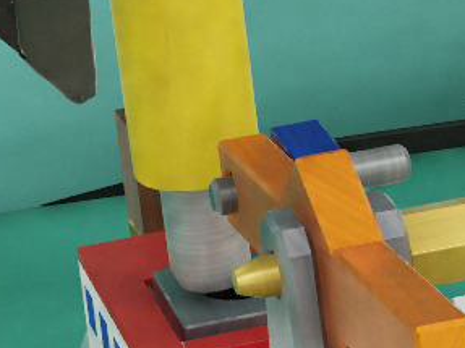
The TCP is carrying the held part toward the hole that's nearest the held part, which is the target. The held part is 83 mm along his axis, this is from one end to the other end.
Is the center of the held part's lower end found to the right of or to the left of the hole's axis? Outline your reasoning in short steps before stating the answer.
Leading end at [212, 278], hole at [238, 282]
Gap along the axis ≈ 2.0 mm
Pushed straight in, it lands at [213, 288]
Its miss has a component of 25.5 px left
Scale that way ≈ 5.78 px/mm
Offset = 25.5 / 5.78 = 4.4 mm
Answer: left
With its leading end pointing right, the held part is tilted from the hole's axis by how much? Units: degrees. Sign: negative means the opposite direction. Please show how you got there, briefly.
Leading end at [212, 278]
30 mm back along its center line: [191, 118]
If it were straight, that would be at [193, 117]
The difference has a component of 2.6 px left
At about 5.89 px/mm, that's 2.6 / 5.89 = 0.4 mm
Its top leans asin(0.4 / 30) = 1° that way, so its leading end points right
Answer: 1
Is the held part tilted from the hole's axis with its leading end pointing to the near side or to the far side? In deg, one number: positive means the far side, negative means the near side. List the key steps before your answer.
If it were straight, the held part would be seen about 66° from end-on
It's seen about 66° from end-on
Its top leans 66 - 66 = 0°
Answer: 0
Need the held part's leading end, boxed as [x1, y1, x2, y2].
[176, 262, 249, 294]
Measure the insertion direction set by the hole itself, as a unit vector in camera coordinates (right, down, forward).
[0.12, 0.93, 0.34]
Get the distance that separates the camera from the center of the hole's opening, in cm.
58.6 cm
